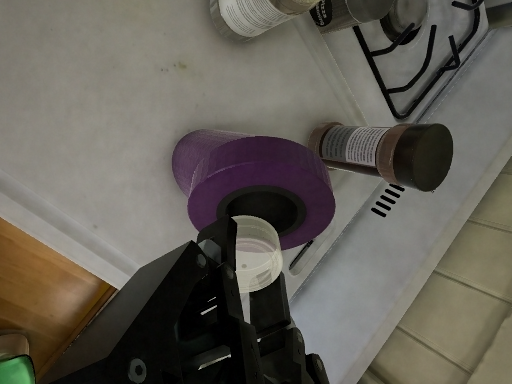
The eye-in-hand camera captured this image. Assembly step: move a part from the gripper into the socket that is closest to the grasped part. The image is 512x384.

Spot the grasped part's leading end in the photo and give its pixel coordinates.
[242, 244]

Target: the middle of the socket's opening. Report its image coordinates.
[261, 215]

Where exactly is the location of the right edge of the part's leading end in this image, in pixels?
[279, 243]

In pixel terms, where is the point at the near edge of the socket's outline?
[262, 191]

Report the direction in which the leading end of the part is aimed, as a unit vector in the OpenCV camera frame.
[-0.07, -0.53, 0.85]

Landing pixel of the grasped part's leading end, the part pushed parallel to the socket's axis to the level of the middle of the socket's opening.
[243, 214]

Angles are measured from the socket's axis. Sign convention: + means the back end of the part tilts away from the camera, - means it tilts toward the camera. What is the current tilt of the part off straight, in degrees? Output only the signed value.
-17

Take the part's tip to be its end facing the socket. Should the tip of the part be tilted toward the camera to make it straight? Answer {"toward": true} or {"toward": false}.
{"toward": true}

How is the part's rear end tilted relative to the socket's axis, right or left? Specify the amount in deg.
right, 4°

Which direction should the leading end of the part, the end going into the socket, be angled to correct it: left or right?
right

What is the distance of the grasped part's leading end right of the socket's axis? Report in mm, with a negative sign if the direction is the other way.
-11

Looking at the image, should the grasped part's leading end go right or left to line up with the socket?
right
